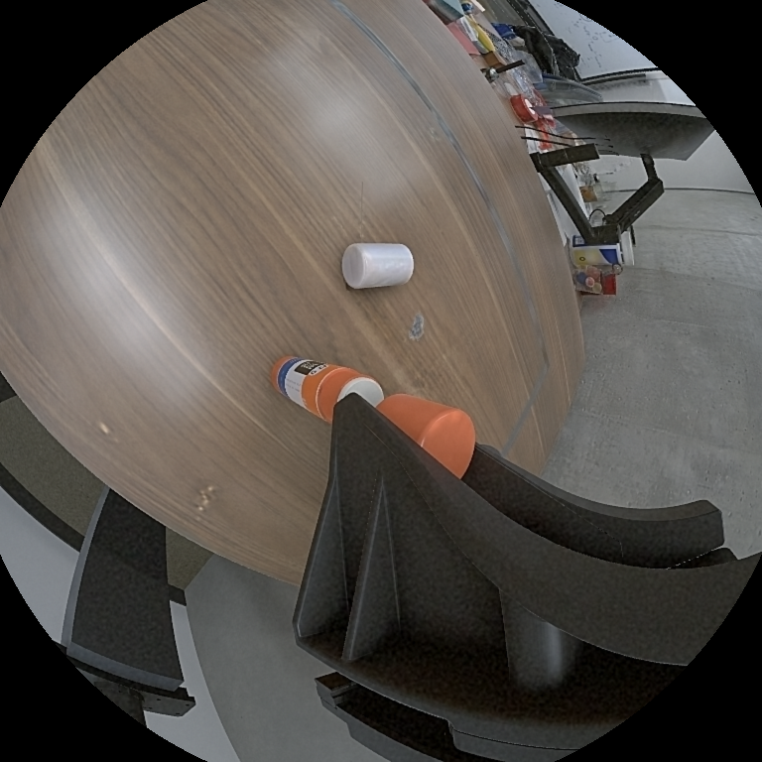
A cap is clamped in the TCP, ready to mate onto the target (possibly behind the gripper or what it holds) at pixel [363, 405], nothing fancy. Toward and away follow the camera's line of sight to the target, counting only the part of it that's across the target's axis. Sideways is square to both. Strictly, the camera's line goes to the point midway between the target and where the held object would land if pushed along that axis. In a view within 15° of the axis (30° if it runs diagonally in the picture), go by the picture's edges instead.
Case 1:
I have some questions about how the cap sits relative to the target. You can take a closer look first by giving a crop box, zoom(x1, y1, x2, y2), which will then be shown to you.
zoom(270, 310, 460, 500)
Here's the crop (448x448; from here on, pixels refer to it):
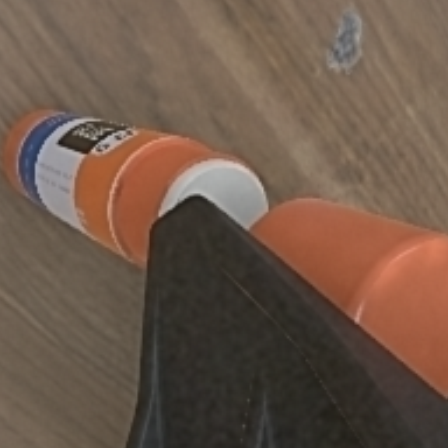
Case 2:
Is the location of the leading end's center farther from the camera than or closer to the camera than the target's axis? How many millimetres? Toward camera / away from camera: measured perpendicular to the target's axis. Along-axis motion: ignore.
1.9 mm closer
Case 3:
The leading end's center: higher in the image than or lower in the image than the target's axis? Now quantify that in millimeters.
5.0 mm lower
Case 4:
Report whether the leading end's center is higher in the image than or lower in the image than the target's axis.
Lower
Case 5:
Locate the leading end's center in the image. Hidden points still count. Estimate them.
(296, 289)
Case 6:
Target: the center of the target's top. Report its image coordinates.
(220, 224)
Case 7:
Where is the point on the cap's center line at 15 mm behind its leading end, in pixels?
(368, 321)
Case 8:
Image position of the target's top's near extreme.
(170, 202)
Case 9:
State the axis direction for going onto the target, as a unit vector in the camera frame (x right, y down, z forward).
[-0.60, -0.14, 0.79]
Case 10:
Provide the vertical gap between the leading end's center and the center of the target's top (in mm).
26.1
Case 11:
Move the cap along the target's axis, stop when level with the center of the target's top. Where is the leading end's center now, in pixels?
(201, 247)
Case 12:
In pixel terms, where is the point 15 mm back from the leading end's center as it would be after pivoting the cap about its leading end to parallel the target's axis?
(369, 321)
